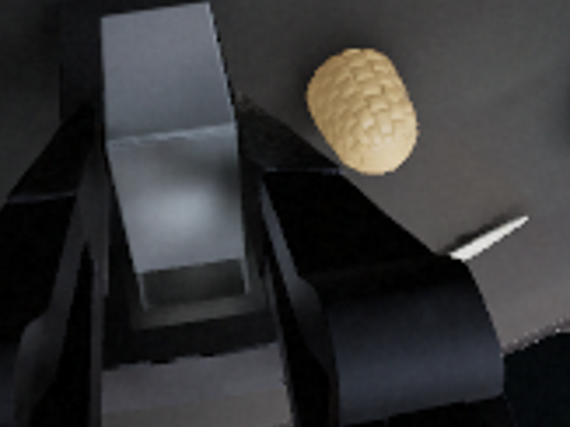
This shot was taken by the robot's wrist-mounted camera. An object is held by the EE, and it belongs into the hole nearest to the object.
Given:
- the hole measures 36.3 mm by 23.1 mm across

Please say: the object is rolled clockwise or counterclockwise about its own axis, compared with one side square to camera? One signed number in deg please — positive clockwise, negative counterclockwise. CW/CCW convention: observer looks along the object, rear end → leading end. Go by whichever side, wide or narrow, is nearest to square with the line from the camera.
1
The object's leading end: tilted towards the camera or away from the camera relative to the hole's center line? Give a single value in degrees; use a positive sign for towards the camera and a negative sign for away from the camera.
2
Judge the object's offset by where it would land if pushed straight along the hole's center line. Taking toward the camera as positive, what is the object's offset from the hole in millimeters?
1.5 mm
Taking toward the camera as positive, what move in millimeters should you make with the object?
-1.5 mm
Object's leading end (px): x=181, y=199
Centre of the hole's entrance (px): x=186, y=232
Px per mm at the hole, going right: 4.6
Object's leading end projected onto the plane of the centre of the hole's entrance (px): x=186, y=238
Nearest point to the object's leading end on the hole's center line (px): x=181, y=193
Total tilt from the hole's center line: 2°
